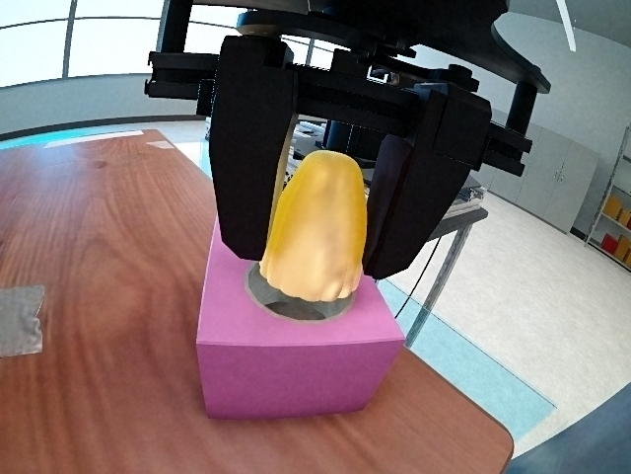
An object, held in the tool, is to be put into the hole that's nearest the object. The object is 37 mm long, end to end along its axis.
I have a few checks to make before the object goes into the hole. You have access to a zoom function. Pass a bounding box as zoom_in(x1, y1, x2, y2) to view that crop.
zoom_in(160, 110, 400, 350)
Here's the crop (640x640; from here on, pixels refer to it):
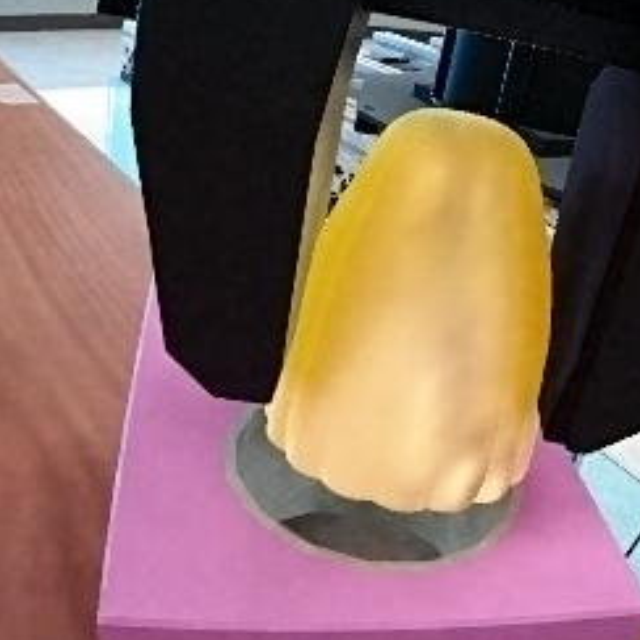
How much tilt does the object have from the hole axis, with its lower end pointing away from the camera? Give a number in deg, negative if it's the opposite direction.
-5
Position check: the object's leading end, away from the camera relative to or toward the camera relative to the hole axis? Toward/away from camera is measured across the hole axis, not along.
Away
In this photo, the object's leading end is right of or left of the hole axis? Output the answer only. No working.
Right
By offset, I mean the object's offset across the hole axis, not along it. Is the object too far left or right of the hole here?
right
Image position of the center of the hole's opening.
(377, 461)
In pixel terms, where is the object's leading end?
(398, 436)
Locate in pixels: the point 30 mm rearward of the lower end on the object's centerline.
(454, 182)
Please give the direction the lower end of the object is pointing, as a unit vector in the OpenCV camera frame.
[-0.20, 0.90, 0.39]
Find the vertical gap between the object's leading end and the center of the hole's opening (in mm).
2.5 mm
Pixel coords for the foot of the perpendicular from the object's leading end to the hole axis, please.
(380, 444)
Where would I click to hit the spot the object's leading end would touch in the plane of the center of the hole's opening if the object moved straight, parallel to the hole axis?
(394, 453)
